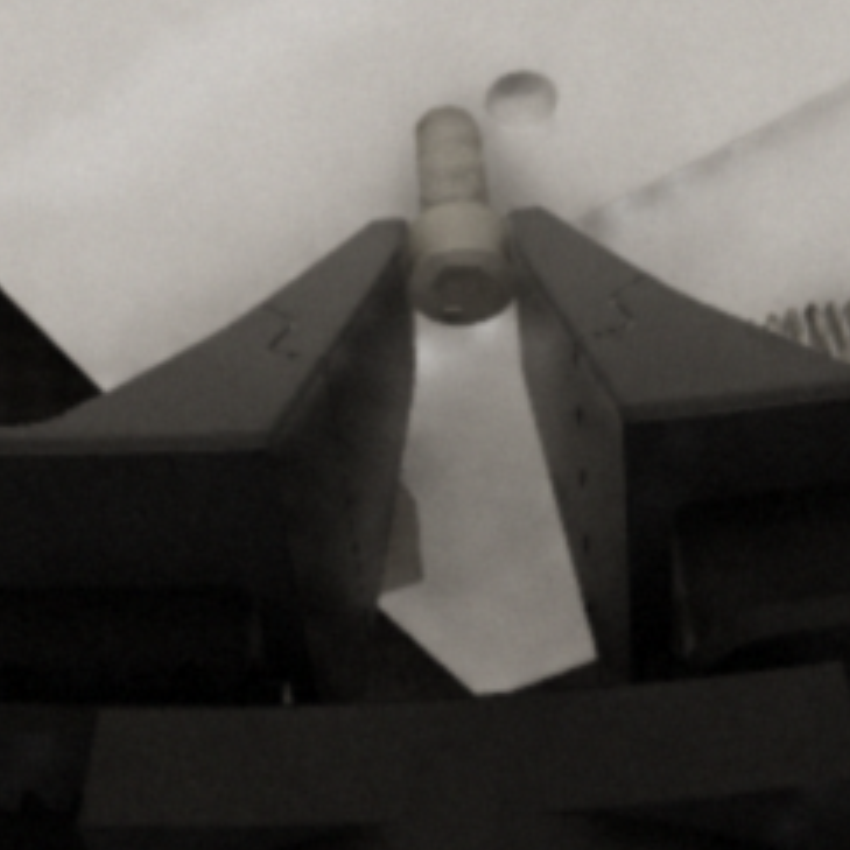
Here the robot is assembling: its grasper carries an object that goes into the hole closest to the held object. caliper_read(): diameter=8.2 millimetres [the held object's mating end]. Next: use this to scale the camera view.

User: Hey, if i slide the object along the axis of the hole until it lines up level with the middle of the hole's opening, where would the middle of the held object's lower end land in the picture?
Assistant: (446, 123)

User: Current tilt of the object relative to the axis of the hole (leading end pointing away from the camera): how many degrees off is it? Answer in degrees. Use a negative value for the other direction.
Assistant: -0.9

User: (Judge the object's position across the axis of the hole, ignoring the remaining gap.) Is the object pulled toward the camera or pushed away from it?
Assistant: pushed

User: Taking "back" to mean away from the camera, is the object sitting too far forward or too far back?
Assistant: too far back

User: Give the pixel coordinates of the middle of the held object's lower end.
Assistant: (447, 131)

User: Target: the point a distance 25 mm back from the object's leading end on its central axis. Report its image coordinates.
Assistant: (461, 267)
